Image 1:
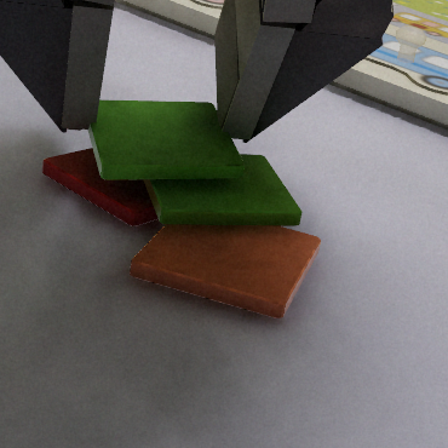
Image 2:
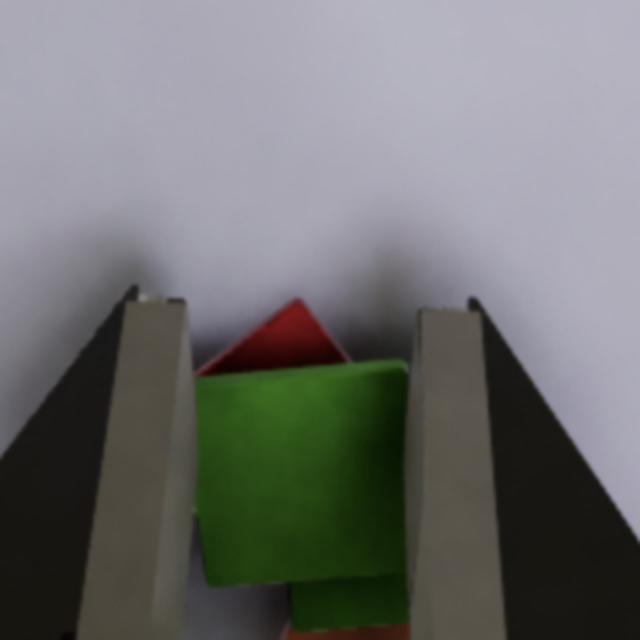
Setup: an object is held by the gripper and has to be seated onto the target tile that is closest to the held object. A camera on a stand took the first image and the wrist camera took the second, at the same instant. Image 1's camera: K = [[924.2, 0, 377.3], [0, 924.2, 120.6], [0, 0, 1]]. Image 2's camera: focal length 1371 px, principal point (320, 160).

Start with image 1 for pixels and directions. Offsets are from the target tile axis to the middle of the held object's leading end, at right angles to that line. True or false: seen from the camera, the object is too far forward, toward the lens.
False

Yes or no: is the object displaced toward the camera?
No

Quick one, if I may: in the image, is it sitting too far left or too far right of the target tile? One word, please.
left

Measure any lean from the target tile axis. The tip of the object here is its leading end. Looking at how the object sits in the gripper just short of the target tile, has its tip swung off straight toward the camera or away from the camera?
Its tip has swung 6° away from the camera.

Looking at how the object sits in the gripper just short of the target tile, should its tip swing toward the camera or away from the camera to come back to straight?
Its tip should swing 6° toward the camera.

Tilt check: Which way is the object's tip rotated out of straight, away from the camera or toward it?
The tip is rotated 6° away from the camera.

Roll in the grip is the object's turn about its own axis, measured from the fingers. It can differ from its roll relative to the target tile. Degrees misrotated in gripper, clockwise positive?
-7°

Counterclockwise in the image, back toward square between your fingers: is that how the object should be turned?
No
